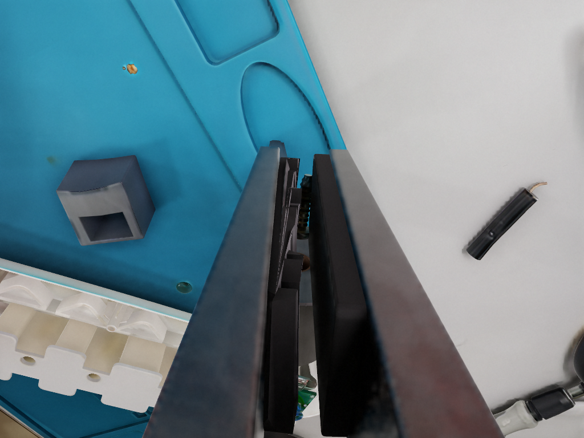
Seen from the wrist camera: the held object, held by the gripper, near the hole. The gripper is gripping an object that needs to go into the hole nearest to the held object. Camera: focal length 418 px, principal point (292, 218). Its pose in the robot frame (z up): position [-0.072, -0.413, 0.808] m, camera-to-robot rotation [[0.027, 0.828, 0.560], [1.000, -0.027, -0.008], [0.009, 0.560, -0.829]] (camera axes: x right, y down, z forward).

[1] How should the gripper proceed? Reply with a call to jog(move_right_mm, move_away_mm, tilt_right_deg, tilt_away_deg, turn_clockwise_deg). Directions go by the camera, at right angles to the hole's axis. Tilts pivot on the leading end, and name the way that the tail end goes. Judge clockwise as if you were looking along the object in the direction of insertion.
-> jog(0.3, 2.5, 2, -11, 0)
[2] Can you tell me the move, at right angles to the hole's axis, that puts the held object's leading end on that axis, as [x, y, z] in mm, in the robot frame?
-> [0.1, 0.7, -2.4]
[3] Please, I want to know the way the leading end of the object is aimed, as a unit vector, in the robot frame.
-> [0.97, -0.17, 0.19]
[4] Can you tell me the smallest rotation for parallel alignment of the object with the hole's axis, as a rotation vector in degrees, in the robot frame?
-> [2, 11, 0]
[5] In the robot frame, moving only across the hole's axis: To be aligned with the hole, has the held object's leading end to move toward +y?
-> Yes
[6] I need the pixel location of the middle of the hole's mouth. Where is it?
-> (295, 261)
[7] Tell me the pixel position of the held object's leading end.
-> (299, 237)
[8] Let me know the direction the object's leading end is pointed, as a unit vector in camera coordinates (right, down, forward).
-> [-0.14, 0.91, 0.39]
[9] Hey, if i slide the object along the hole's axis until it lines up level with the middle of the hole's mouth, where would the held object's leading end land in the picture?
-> (293, 268)
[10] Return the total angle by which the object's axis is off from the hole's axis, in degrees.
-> 11 degrees
